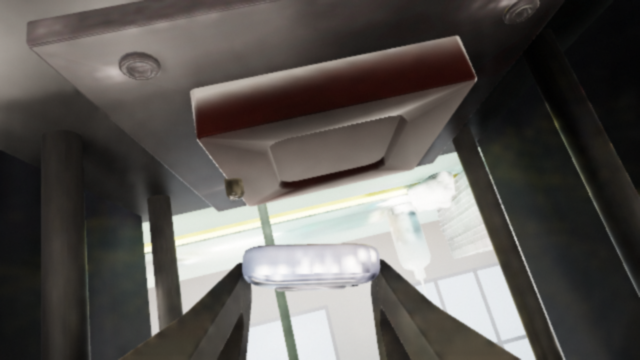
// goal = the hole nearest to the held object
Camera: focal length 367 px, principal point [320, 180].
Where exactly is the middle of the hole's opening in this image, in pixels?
[336, 158]
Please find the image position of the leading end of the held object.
[310, 253]
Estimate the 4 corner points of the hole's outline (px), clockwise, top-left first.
[261, 143], [414, 110], [386, 168], [280, 192]
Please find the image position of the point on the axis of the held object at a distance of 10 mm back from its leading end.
[310, 285]
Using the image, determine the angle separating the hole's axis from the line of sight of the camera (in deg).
70°
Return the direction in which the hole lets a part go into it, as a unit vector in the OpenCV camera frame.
[-0.23, -0.92, 0.31]
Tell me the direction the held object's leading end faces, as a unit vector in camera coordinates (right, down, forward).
[-0.03, -0.95, 0.31]
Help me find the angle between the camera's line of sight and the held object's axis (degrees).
83°
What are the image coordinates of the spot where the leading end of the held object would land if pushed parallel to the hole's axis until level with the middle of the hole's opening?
[289, 161]
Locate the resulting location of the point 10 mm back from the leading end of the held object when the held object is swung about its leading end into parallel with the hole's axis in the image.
[317, 284]
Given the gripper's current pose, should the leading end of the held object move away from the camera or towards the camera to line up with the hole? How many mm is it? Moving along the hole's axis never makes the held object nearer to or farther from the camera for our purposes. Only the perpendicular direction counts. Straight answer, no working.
away, 8.1 mm
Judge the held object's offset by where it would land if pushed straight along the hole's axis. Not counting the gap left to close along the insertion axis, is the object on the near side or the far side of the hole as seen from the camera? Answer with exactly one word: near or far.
near
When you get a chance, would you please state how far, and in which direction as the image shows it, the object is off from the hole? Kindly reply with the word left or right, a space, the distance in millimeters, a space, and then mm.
left 16.5 mm
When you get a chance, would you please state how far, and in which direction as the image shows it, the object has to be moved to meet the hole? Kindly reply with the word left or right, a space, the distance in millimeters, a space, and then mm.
right 16.5 mm
